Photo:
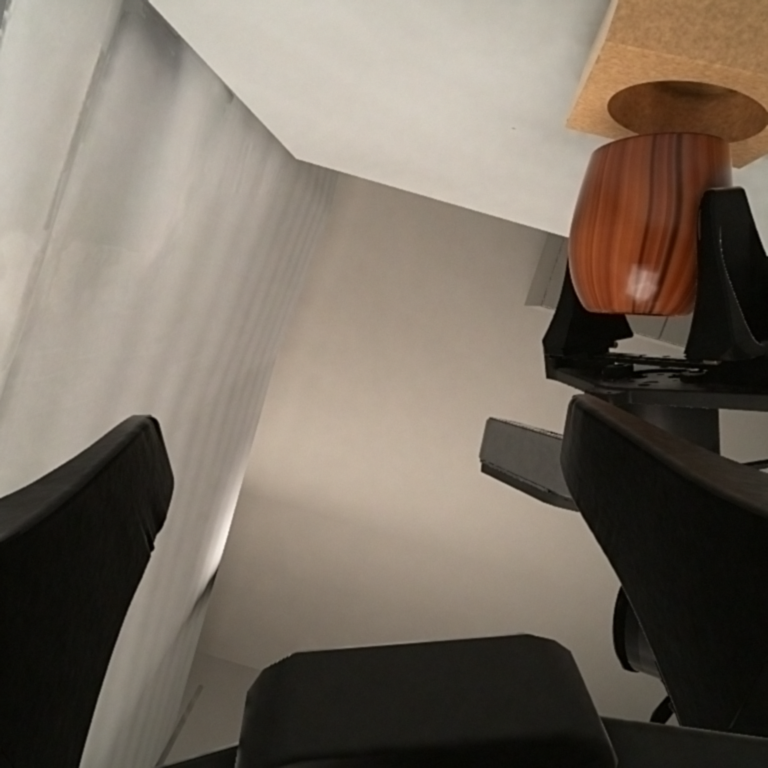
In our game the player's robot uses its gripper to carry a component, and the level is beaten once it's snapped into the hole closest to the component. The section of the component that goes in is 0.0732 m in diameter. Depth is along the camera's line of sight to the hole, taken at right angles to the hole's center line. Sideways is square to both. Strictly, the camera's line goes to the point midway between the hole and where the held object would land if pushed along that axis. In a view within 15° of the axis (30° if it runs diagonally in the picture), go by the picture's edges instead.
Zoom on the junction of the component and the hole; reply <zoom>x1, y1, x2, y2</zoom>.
<zoom>338, 0, 768, 430</zoom>
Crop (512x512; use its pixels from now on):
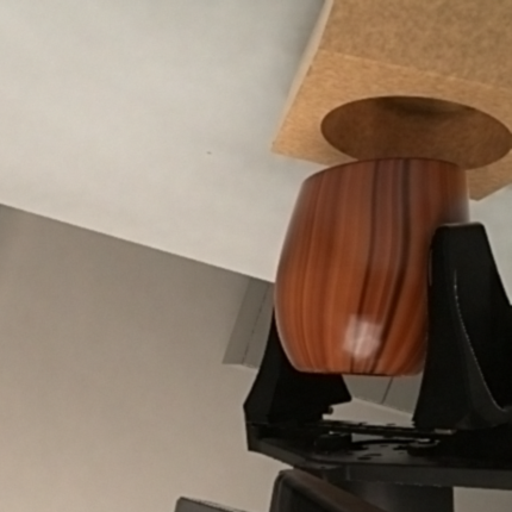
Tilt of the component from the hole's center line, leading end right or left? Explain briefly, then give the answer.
Leading end at (379, 182)
50 mm back along its center line: (363, 301)
If it were straight, that would be at (337, 297)
The difference has a component of 26.3 px right
At about 2.42 px/mm, that's 26.3 / 2.42 = 10.9 mm
Its rear end leans asin(10.9 / 50) = 13° that way, so its leading end points left
Answer: left
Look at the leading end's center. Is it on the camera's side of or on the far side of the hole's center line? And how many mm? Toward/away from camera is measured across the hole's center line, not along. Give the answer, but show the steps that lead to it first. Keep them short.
Leading end at (379, 182), hole at (410, 138)
Gap along the axis ≈ 20.9 mm
Pushed straight in, it lands at (397, 131)
Its miss has a component of 5.6 px towards the camera
Scale that way ≈ 1.04 px/mm
Offset = 5.6 / 1.04 = 5.4 mm
Answer: 5.4 mm to the camera's side
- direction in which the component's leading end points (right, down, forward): [0.06, -0.99, -0.14]
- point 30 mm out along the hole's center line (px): (383, 209)
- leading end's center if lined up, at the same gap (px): (391, 188)
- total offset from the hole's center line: 7.8 mm
